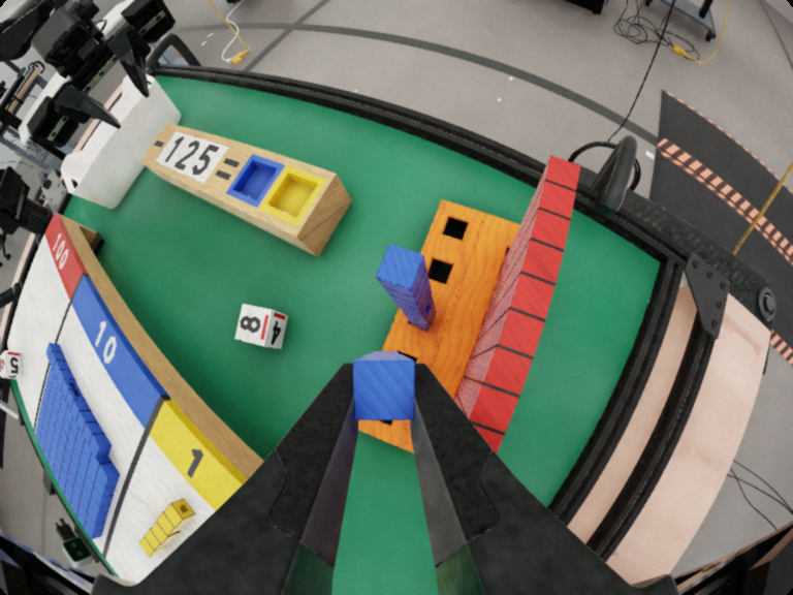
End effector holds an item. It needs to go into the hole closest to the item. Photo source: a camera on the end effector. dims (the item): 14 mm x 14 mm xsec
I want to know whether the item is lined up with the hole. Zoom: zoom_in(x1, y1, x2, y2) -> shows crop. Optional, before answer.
zoom_in(320, 300, 430, 410)
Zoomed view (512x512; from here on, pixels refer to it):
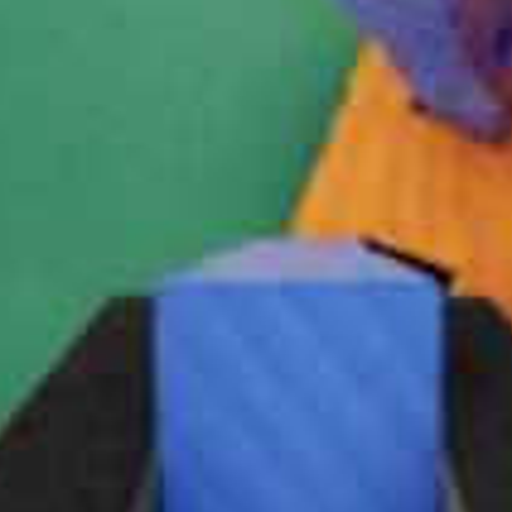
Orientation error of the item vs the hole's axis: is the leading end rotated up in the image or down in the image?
Up
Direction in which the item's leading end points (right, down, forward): [-0.03, 0.14, 0.99]
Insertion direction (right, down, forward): [0.15, 0.21, 0.97]
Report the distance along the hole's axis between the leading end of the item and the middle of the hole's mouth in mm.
Can't tell exactly when looking along the axis: about 5 to 30 mm. A side view would help.
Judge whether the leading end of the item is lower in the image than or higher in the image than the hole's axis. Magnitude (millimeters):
1.3 mm higher
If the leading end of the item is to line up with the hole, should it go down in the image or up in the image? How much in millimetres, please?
1.3 mm down
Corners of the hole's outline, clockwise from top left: [359, 231], [460, 270], [420, 372], [319, 332]
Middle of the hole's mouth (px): [389, 301]
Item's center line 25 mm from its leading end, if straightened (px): [266, 283]
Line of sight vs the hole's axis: 7°
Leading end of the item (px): [303, 289]
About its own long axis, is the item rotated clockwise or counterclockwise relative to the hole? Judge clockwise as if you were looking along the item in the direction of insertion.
Counterclockwise
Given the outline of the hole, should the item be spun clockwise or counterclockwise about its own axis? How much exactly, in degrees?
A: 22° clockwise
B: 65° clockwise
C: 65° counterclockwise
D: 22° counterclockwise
A
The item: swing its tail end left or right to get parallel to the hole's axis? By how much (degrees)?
10° left
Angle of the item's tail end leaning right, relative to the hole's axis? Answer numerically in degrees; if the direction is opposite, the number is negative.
10
